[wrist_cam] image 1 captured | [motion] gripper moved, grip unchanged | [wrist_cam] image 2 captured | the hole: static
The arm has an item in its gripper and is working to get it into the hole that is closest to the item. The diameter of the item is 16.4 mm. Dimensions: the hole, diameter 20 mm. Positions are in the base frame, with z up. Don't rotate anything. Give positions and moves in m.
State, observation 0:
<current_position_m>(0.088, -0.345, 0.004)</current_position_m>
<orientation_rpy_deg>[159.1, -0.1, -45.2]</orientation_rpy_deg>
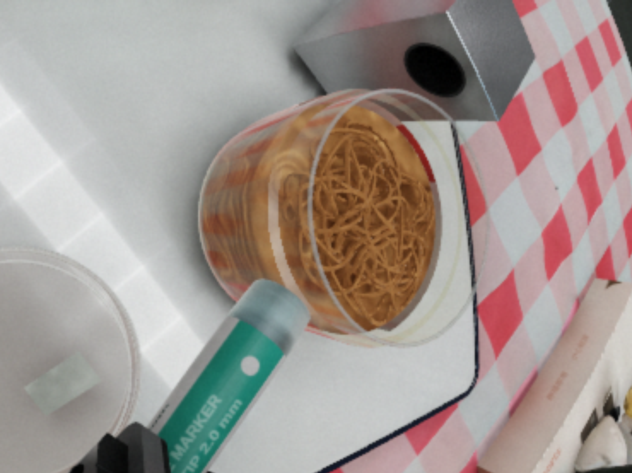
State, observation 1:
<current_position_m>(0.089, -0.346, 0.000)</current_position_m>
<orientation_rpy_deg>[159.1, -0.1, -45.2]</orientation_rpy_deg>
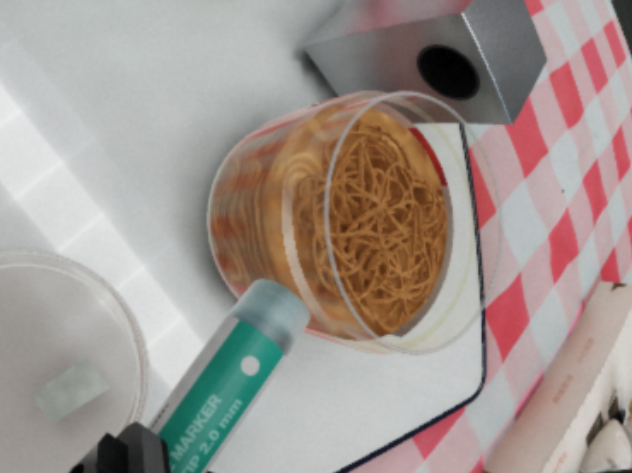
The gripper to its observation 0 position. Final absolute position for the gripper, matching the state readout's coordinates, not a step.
(0.088, -0.345, 0.004)

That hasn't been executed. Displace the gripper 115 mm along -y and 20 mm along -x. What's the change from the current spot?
(-0.020, -0.115, 0.000)
